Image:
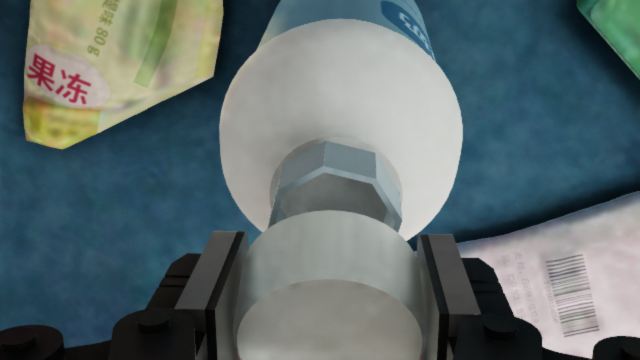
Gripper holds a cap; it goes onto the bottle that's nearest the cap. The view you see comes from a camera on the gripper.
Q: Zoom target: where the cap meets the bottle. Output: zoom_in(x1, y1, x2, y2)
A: zoom_in(140, 20, 480, 360)
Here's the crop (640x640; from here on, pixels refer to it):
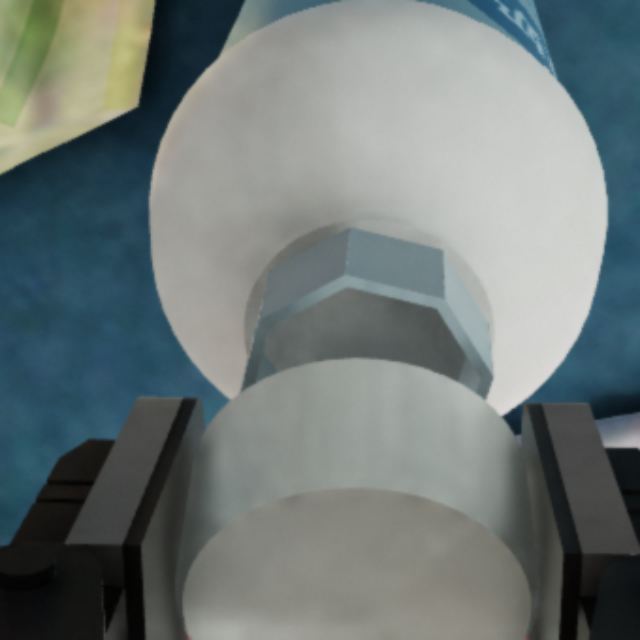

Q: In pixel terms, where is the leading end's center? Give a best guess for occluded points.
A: (358, 487)

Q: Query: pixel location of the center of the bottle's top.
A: (364, 391)

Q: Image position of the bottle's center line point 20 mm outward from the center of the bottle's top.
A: (358, 485)

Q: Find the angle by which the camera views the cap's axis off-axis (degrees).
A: 44.6°

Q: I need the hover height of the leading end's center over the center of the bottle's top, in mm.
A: 17.7 mm

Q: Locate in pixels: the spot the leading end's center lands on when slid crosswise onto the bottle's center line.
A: (358, 473)

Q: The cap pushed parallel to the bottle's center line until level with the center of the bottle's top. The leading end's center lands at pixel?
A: (364, 403)

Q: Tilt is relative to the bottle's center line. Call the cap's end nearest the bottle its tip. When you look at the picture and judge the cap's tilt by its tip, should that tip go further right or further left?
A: The tip should go further right.

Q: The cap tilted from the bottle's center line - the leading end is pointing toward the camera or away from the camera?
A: toward

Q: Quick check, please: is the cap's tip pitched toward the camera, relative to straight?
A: Yes

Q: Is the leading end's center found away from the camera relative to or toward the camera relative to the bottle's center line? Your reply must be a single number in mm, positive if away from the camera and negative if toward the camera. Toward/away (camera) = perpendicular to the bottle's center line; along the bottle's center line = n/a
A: 1.7

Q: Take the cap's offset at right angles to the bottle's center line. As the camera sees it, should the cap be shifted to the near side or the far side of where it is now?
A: the near side
